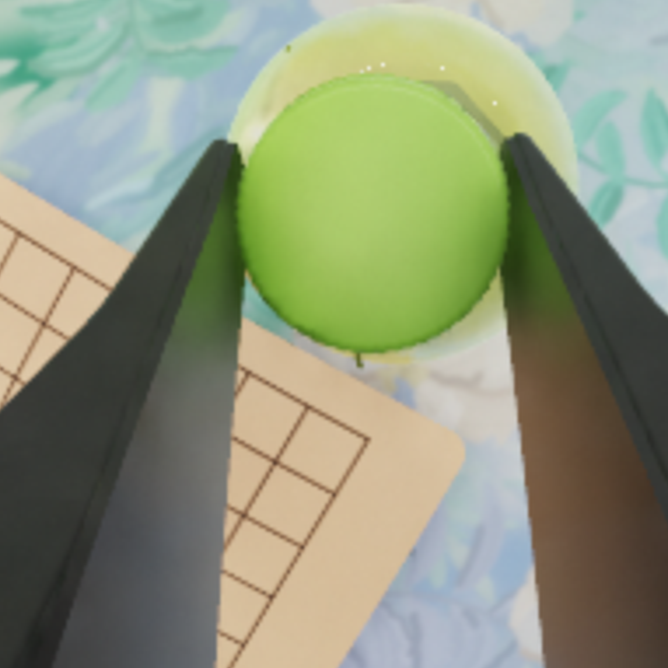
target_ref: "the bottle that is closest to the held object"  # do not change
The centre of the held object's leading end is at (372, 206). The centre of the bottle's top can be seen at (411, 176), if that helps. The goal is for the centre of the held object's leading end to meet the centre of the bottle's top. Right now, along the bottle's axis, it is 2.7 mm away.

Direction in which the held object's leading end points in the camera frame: [-0.01, -0.02, 1.00]
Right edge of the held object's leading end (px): (505, 206)

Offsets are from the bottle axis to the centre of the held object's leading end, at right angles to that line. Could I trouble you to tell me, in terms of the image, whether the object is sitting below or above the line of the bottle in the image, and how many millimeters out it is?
Below, 3.7 mm

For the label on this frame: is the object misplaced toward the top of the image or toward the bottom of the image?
Bottom

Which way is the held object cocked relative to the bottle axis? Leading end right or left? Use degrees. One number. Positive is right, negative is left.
0
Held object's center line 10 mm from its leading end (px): (373, 213)

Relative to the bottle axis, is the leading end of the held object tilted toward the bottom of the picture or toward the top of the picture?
Up
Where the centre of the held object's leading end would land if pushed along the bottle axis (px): (372, 206)
